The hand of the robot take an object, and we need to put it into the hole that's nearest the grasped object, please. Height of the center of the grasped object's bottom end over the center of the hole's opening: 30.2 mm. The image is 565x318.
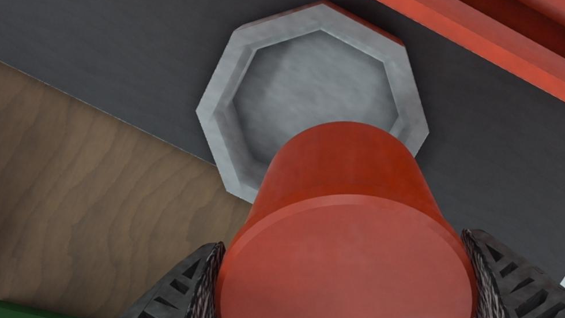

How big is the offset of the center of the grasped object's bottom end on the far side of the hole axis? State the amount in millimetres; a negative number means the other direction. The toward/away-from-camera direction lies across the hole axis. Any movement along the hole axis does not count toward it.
+5.6
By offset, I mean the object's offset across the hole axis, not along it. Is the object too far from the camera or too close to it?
Too far from the camera, by 5.6 mm.
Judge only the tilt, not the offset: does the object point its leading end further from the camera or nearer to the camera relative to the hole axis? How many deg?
Nearer, 9°
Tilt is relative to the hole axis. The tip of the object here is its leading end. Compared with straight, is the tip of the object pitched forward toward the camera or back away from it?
The tip is pitched forward toward the camera.
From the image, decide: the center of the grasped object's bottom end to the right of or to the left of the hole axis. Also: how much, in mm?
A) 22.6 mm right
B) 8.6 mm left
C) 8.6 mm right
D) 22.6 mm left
C
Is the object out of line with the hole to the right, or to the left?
right
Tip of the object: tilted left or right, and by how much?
Left by 2°
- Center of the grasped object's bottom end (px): (343, 192)
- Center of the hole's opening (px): (312, 121)
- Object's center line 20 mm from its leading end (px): (345, 253)
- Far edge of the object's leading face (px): (335, 256)
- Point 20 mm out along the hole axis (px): (307, 146)
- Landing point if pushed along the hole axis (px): (344, 146)
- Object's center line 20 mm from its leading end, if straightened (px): (342, 236)
